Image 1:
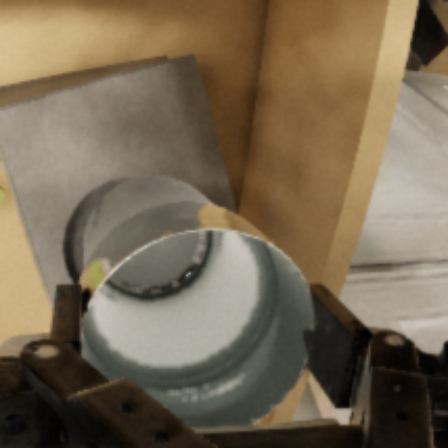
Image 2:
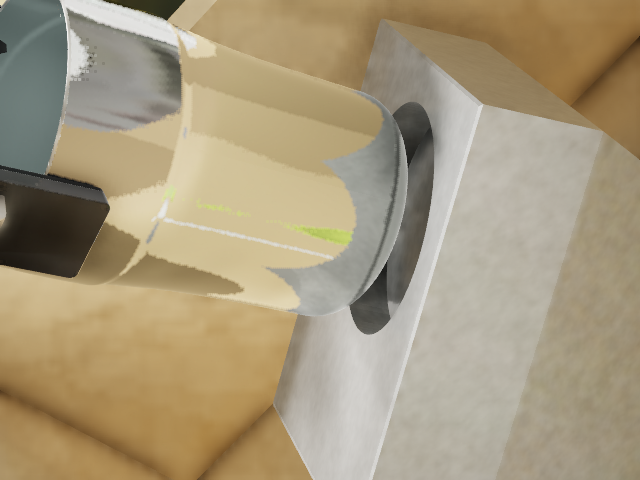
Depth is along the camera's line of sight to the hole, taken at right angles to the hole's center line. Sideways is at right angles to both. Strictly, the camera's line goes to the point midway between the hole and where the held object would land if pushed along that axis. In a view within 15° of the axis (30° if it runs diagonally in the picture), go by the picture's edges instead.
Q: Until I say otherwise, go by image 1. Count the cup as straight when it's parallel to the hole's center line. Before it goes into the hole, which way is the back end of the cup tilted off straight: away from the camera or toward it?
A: The back end is tilted 5° toward the camera.

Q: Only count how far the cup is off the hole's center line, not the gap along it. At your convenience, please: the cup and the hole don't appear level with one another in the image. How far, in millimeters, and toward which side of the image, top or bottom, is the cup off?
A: Toward the top, 6.7 mm

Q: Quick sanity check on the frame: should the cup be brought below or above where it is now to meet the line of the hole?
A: Below

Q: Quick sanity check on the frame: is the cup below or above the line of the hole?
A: Above

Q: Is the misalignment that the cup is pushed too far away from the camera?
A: Yes

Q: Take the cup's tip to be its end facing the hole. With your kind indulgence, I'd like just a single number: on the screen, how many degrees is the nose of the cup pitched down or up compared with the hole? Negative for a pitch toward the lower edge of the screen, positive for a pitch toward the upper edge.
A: +12°

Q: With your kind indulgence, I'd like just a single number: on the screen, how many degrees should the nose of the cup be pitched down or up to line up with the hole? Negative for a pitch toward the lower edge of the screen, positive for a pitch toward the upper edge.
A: -12°
